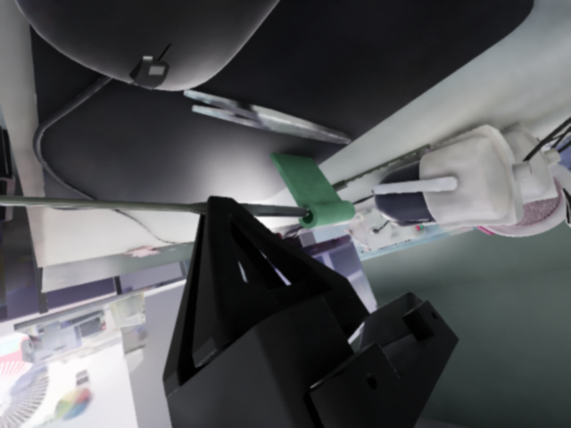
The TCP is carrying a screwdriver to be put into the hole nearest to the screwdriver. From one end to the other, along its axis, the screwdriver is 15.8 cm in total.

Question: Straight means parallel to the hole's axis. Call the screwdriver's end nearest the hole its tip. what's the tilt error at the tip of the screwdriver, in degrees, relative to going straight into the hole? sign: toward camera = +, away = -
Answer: -2°
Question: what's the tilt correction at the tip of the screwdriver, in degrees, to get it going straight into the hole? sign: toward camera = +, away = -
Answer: +2°
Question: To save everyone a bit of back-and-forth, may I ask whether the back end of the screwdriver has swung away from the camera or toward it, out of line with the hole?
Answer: Toward
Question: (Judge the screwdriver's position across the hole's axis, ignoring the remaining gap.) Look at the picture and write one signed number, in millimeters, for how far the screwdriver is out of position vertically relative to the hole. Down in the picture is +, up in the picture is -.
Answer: -3.1 mm
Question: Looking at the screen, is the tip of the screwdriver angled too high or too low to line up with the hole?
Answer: Too low
